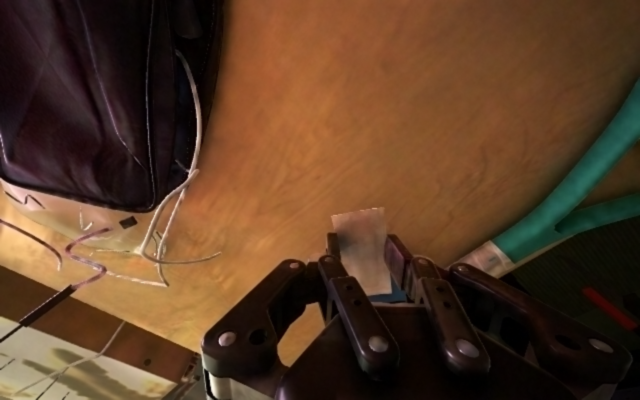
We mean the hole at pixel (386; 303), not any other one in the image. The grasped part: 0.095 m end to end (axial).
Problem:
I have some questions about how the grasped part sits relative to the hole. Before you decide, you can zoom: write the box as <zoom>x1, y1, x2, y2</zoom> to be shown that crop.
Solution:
<zoom>280, 180, 460, 360</zoom>
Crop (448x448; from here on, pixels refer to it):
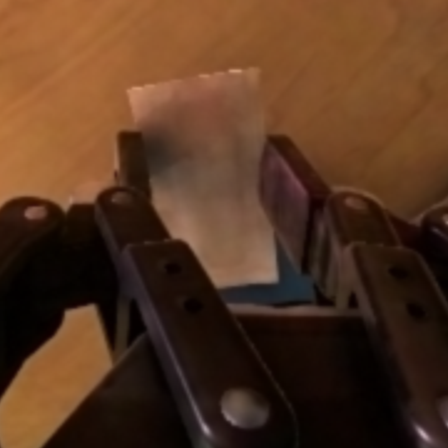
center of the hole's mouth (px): (265, 308)
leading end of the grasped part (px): (227, 287)
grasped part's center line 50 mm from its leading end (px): (211, 192)
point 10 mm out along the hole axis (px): (261, 290)
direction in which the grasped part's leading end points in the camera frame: [0.22, 0.82, 0.53]
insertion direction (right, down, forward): [0.28, 0.86, 0.43]
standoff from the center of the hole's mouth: 14.2 mm
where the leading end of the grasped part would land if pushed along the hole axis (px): (234, 312)
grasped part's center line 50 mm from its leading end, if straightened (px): (200, 182)

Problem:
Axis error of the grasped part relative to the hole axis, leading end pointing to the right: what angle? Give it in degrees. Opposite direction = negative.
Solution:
-3

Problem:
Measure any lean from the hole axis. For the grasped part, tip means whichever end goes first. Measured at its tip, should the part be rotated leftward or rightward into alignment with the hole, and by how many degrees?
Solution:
Rightward, 3°

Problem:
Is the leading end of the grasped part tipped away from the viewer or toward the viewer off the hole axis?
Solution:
away

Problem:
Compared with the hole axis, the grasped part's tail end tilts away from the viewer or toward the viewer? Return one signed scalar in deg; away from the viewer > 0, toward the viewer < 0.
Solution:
-6
